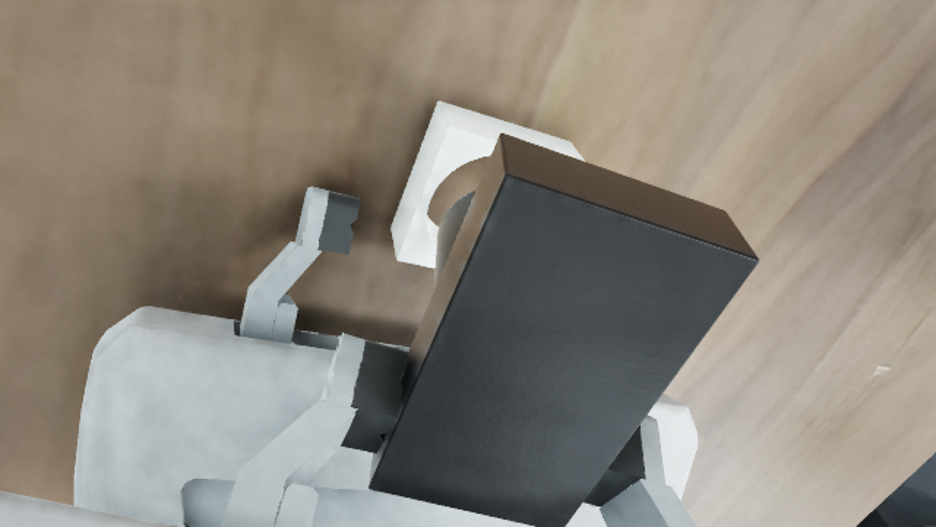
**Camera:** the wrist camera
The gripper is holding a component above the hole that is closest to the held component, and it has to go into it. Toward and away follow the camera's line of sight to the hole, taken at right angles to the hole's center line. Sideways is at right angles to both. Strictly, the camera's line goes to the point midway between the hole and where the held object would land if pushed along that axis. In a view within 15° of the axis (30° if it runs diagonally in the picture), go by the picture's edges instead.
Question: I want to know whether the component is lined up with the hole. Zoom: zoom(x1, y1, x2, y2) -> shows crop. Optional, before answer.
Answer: zoom(300, 0, 740, 440)
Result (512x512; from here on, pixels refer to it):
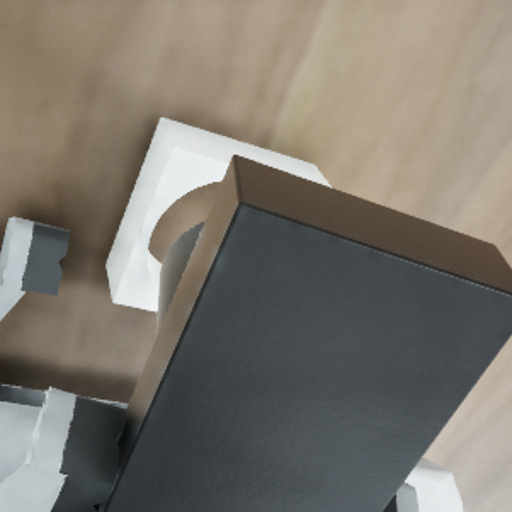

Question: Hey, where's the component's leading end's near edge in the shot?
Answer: (209, 217)

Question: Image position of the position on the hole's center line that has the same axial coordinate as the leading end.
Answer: (243, 296)

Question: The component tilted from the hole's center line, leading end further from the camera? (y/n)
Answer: yes

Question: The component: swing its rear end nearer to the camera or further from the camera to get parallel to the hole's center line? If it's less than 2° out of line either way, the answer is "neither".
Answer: further

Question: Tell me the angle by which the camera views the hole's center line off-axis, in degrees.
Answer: 34.0°

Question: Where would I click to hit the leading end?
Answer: (234, 280)

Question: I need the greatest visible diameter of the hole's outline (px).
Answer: 153 px

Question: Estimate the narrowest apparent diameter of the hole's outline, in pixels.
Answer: 127 px

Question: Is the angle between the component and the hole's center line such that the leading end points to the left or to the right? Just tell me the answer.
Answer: right

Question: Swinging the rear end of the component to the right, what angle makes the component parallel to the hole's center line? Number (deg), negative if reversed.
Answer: 8.9

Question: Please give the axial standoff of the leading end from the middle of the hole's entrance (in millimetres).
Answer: 22.1 mm

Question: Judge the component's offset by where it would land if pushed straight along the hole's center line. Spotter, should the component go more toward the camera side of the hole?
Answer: No

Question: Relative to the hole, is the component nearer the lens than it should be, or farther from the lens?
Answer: Nearer

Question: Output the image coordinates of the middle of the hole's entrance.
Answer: (223, 250)

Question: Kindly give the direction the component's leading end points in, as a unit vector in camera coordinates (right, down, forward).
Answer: [-0.01, -0.55, 0.83]

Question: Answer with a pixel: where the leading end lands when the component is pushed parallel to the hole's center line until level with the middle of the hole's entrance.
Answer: (215, 234)

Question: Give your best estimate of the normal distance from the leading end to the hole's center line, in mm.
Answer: 5.6 mm

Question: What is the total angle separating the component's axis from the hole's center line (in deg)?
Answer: 10.6°
